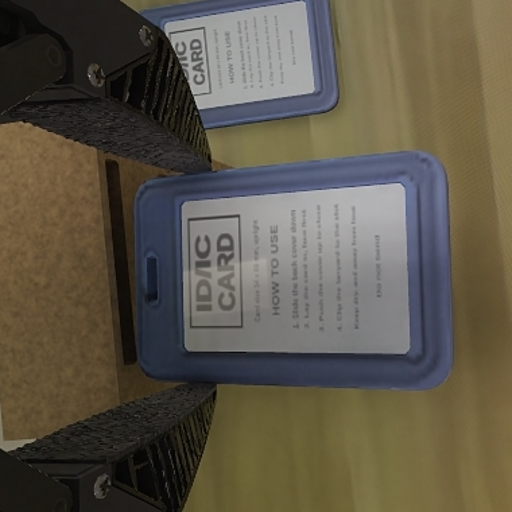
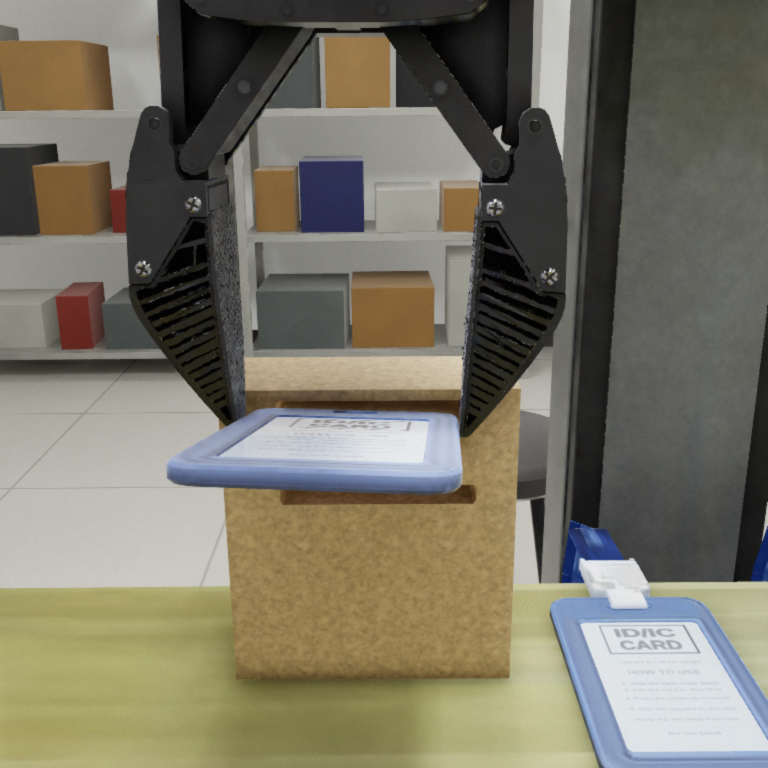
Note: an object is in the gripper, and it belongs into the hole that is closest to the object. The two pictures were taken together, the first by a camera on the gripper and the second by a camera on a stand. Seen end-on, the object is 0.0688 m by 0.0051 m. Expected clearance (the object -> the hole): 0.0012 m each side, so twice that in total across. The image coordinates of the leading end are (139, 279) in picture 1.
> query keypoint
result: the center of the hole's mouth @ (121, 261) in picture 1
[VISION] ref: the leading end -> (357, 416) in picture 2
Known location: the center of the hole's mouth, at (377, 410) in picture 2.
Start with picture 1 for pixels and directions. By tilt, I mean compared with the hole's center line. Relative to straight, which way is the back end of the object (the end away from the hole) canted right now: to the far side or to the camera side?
Camera side

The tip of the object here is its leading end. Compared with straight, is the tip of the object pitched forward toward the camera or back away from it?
The tip is pitched back away from the camera.

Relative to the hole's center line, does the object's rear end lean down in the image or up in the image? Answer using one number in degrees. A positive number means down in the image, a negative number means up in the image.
+3

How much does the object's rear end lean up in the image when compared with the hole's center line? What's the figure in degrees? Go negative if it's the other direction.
-3

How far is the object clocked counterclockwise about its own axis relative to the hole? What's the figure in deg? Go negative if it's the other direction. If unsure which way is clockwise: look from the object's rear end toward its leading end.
-1
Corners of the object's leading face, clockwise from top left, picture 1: (131, 191), (142, 193), (146, 366), (135, 369)
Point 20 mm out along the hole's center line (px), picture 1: (176, 255)
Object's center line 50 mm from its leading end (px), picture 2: (340, 438)
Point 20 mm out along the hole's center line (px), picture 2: (376, 430)
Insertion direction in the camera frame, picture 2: [0.00, -0.30, 0.95]
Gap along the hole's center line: 6 mm
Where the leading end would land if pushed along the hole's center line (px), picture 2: (358, 411)
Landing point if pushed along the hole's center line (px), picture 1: (123, 281)

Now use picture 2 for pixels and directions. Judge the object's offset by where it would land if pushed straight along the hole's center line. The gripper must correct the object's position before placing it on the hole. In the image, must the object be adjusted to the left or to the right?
To the right

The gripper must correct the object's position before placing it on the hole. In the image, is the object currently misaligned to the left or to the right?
To the left
